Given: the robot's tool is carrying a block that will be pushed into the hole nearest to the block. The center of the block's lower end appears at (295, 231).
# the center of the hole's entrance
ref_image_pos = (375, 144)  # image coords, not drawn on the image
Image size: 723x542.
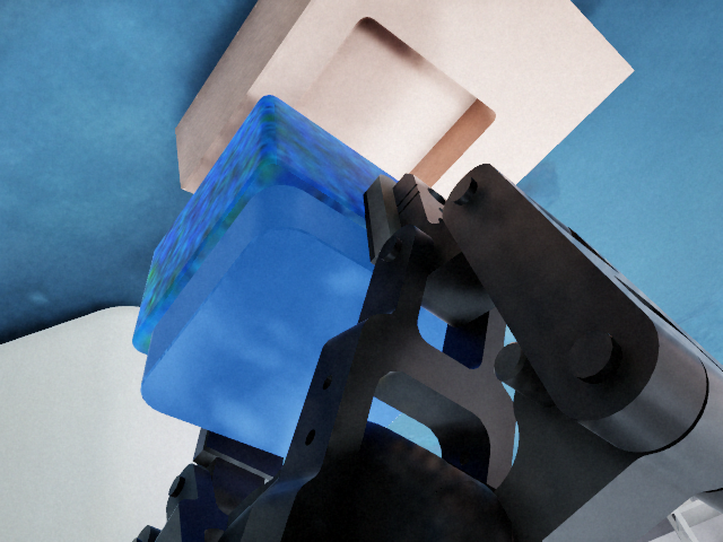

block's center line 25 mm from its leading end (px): (300, 278)
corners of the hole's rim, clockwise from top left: (364, 12), (499, 115), (382, 238), (243, 174)
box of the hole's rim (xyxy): [243, 12, 499, 238]
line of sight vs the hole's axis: 38°
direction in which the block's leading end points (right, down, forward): [-0.14, -0.58, 0.80]
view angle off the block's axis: 32°
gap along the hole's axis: 28.5 mm
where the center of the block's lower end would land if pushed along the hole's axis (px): (280, 177)
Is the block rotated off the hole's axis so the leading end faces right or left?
right
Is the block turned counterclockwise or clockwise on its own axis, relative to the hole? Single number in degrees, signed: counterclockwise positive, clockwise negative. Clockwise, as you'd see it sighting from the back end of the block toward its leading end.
-1
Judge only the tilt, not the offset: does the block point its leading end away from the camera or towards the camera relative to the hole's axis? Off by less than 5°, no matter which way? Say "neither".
away
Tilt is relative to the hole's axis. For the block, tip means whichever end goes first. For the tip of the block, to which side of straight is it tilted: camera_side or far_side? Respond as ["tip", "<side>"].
["tip", "far_side"]
